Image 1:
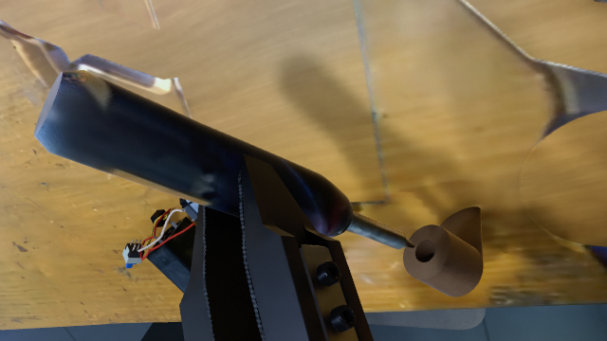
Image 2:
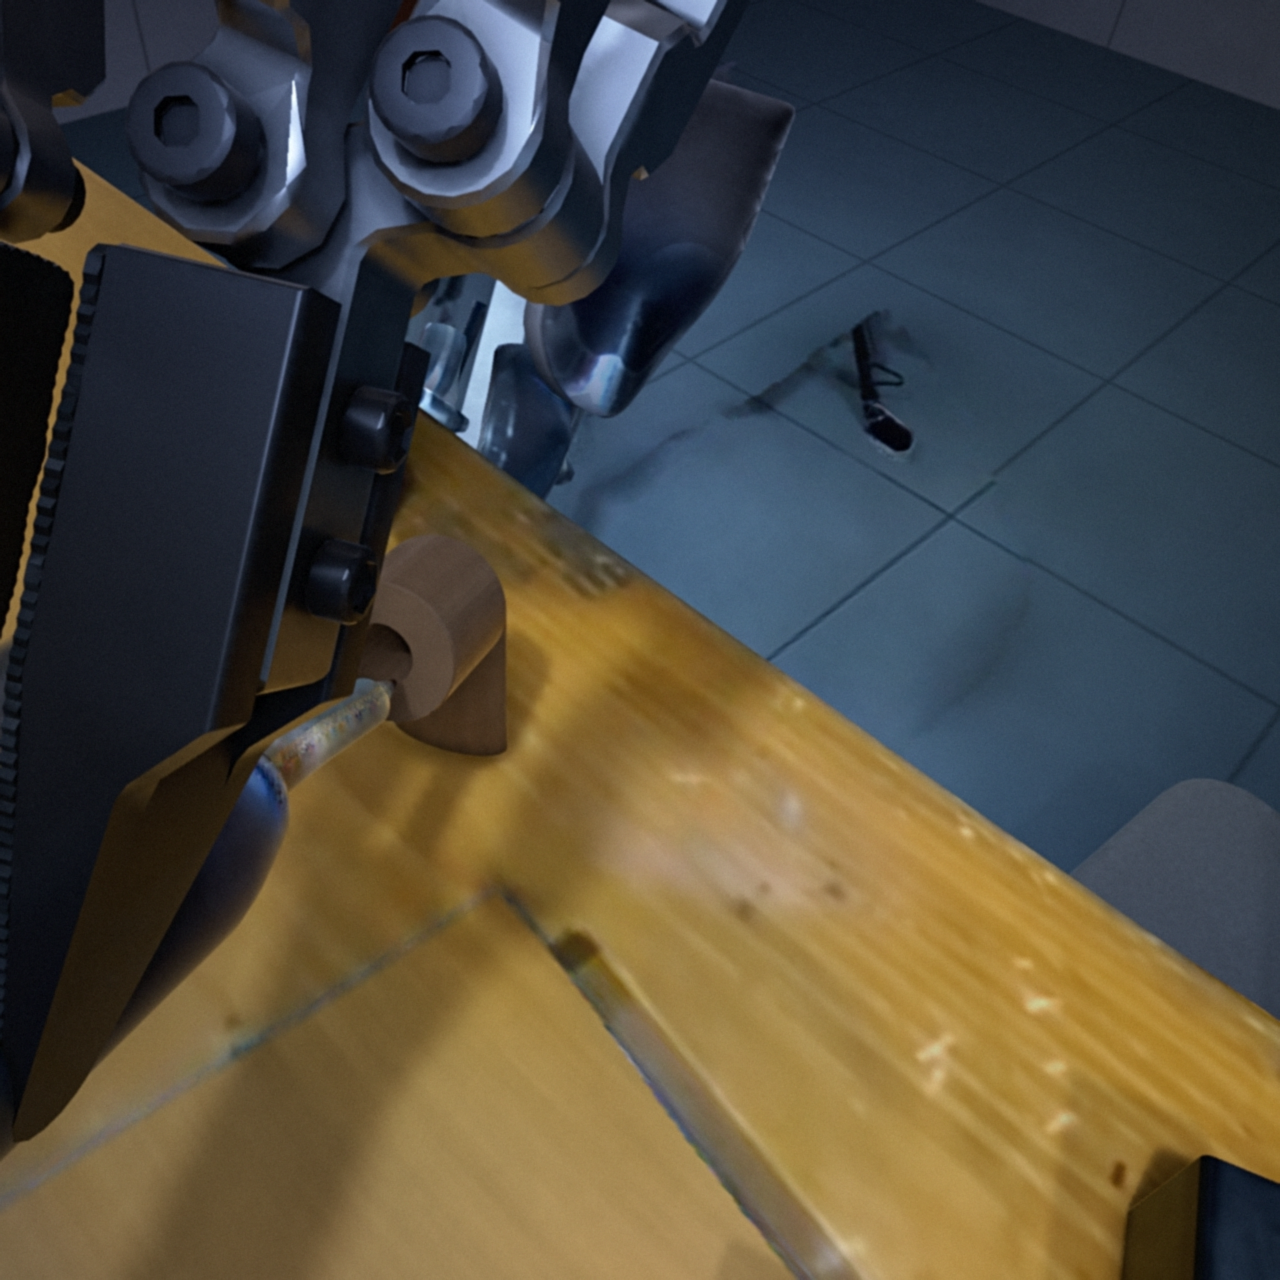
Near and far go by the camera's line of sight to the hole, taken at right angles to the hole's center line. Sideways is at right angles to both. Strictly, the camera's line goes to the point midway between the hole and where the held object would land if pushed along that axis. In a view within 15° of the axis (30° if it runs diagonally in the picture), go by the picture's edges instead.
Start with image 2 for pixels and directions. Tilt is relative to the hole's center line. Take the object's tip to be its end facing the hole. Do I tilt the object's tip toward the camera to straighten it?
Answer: Yes.
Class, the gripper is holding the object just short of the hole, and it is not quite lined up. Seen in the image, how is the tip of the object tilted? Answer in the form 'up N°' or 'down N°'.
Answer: down 3°
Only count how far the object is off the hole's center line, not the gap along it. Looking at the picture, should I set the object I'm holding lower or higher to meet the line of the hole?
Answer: higher
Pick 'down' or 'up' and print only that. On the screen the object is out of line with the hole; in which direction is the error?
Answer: down
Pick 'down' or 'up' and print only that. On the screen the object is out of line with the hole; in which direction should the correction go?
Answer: up
